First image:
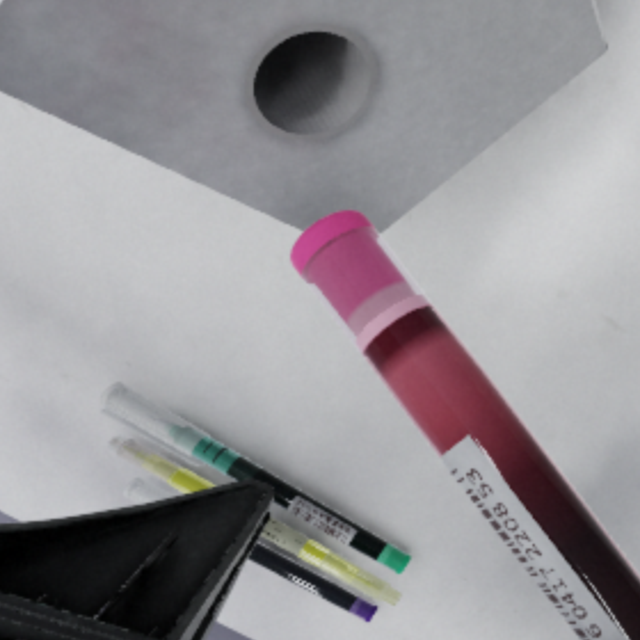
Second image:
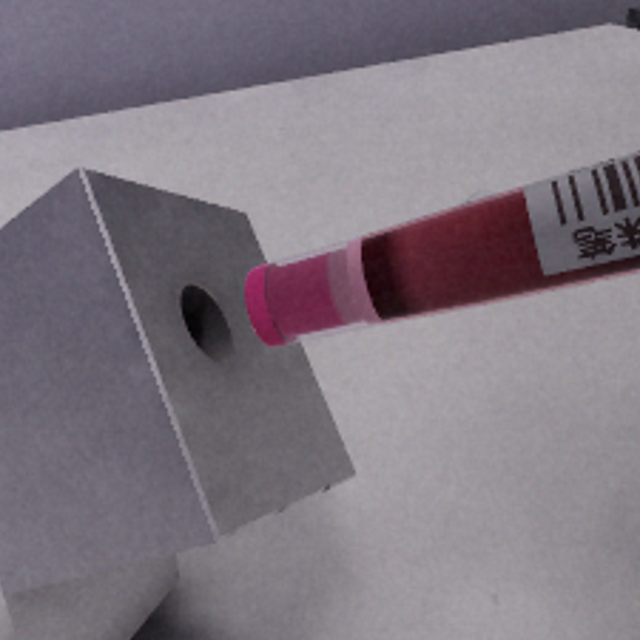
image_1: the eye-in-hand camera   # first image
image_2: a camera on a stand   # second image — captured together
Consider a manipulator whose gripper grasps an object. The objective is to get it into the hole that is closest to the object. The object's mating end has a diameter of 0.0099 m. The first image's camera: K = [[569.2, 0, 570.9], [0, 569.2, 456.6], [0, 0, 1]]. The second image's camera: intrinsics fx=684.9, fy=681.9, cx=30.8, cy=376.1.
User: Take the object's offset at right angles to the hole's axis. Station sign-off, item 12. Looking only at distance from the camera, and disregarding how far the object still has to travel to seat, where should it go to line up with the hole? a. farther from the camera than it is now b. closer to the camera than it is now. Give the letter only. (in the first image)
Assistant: b
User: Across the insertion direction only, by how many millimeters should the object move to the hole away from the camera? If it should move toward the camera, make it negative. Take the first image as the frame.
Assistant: -6 mm
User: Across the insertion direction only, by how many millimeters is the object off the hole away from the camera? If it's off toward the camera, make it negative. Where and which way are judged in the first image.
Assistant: +6 mm
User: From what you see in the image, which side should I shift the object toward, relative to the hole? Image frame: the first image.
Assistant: The right
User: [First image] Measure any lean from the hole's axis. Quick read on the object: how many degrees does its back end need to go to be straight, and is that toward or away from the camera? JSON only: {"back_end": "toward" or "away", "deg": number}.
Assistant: {"back_end": "toward", "deg": 9}
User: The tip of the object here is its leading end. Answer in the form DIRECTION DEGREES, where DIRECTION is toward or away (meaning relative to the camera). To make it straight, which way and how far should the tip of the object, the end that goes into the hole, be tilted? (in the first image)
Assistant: away 9
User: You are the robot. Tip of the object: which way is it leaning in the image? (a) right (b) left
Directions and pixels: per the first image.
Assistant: b
